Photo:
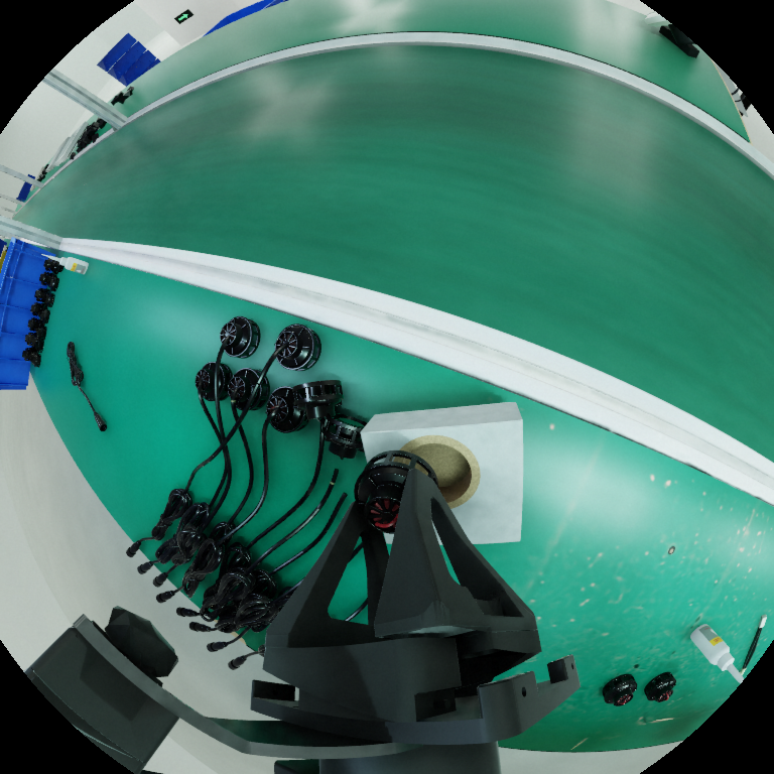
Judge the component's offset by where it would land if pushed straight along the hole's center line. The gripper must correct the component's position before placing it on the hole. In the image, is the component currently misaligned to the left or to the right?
To the left

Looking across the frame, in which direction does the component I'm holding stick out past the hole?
To the left.

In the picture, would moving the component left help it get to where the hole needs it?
No

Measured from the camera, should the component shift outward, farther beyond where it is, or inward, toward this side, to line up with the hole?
Outward

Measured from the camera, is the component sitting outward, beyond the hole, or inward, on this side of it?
Inward

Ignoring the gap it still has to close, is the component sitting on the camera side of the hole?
Yes
